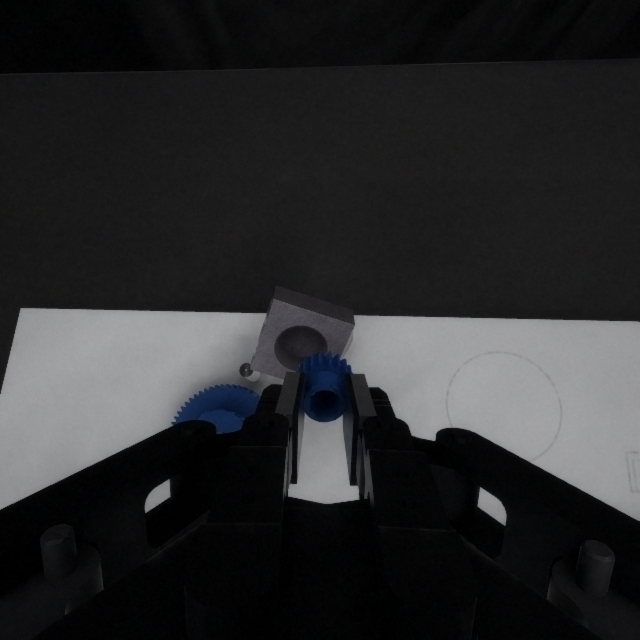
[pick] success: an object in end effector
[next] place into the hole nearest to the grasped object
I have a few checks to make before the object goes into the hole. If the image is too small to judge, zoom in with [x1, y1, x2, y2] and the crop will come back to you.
[230, 270, 410, 450]
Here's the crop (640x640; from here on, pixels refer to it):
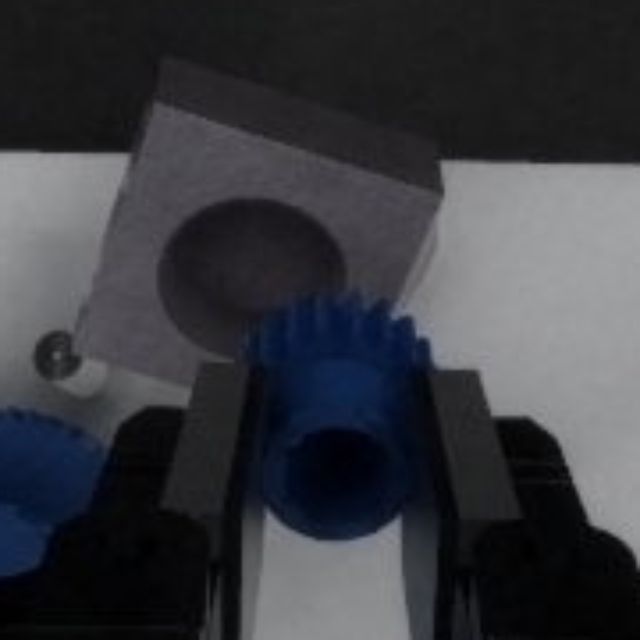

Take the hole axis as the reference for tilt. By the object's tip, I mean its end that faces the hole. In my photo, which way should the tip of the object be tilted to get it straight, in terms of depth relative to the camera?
Toward the camera

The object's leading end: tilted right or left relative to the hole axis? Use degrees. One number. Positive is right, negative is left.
1
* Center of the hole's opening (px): (252, 282)
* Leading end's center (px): (336, 379)
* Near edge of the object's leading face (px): (340, 286)
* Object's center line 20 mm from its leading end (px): (337, 475)
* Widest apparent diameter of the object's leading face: 202 px
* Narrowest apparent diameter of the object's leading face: 179 px
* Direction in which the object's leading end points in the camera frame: [0.01, -0.35, 0.94]
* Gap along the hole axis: 21.7 mm
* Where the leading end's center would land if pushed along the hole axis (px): (334, 280)
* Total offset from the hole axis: 10.1 mm
